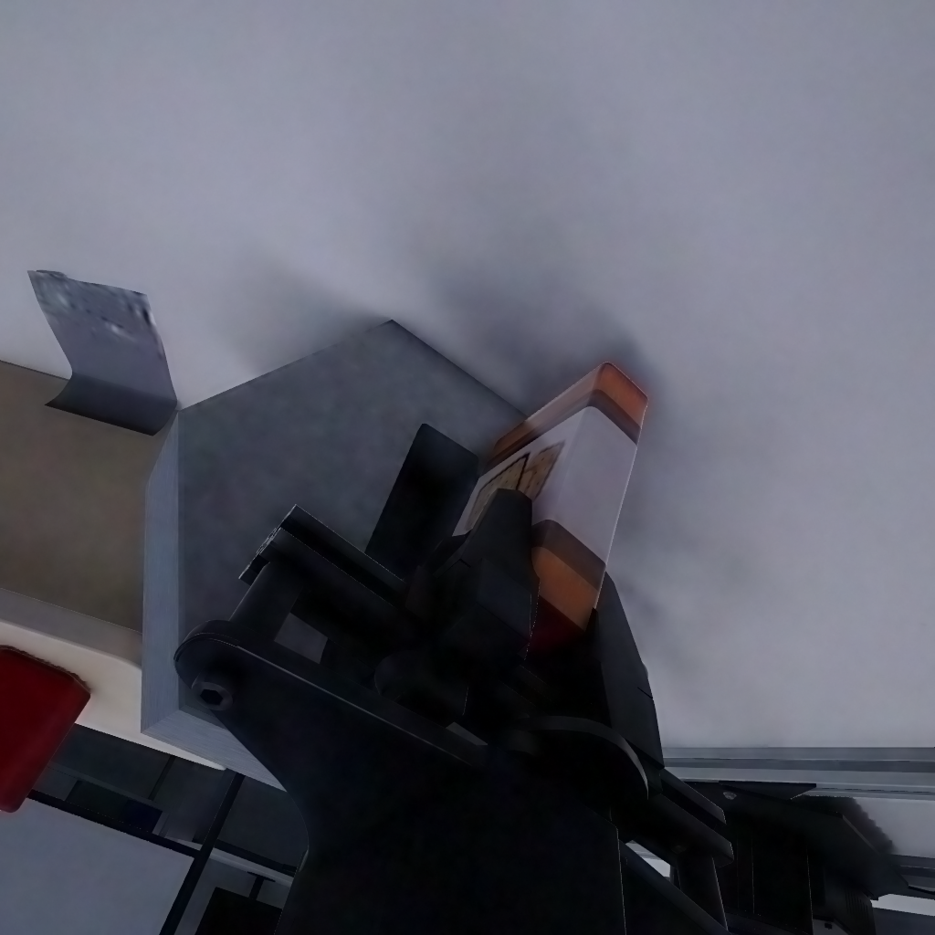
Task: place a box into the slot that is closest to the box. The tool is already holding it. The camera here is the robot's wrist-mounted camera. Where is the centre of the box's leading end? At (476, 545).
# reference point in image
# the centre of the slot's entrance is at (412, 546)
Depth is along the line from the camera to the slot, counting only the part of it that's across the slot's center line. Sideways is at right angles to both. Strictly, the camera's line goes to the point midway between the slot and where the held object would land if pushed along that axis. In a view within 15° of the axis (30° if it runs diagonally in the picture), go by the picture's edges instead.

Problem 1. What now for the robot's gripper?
Twist the box 6° counterclockwise, as seen from its back end. Shift the box 9.0 mm up in the image and 18.6 mm towards the camera. Then push it straight in.
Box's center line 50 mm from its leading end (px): (601, 475)
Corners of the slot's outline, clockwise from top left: (420, 418), (481, 458), (399, 711), (313, 670)
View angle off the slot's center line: 35°
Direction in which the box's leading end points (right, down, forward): [-0.55, 0.41, 0.73]
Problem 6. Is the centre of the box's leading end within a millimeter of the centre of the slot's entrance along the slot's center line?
Yes
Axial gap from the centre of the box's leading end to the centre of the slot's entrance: 0.6 mm
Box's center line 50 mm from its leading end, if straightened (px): (601, 473)
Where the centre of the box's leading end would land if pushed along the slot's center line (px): (474, 546)
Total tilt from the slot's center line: 1°
